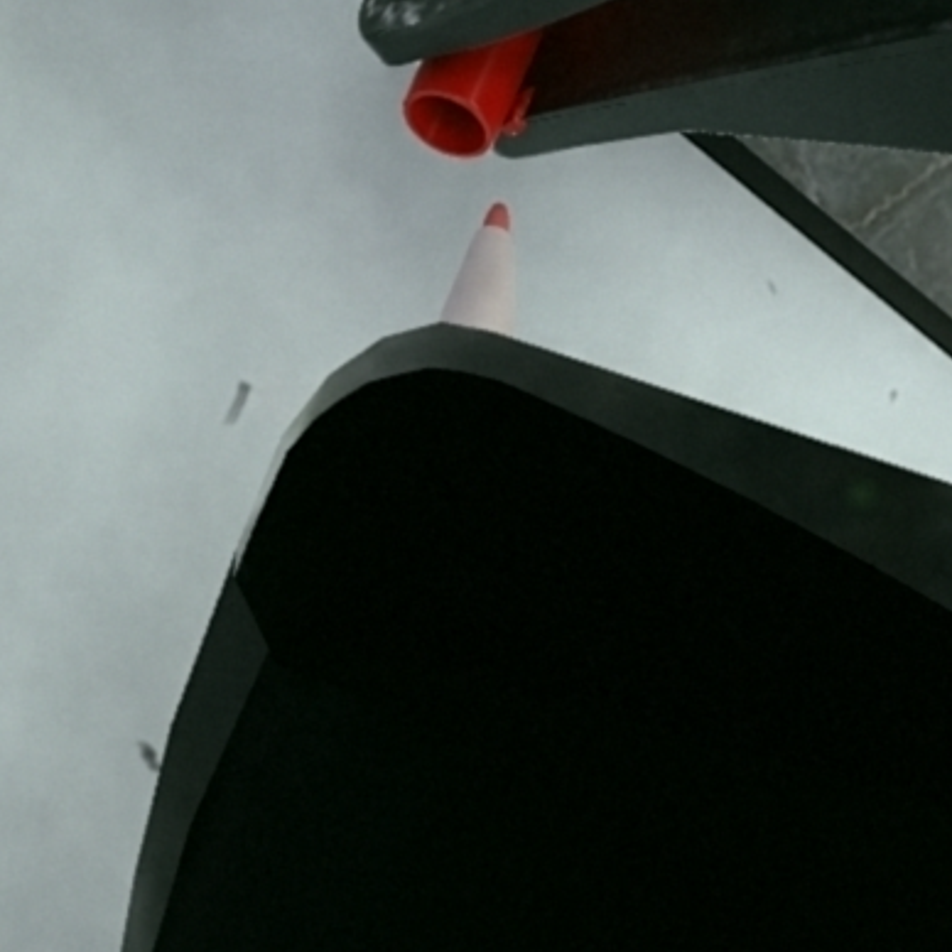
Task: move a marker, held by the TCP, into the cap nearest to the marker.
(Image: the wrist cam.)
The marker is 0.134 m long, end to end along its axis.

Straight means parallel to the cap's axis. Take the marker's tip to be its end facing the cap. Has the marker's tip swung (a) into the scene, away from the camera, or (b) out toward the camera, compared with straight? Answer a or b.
a

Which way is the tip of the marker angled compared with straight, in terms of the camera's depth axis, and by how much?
Away from the camera, 5°

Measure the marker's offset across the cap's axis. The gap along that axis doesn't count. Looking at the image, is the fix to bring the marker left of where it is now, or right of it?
The fix is to bring it left.

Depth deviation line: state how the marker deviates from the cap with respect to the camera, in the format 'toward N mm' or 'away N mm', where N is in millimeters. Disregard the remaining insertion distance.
away 0.8 mm

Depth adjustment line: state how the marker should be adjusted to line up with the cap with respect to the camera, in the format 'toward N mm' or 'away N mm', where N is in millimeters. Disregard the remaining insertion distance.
toward 0.8 mm

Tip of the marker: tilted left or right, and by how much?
Left by 10°

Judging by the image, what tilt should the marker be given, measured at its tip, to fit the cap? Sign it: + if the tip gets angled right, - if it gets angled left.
10°
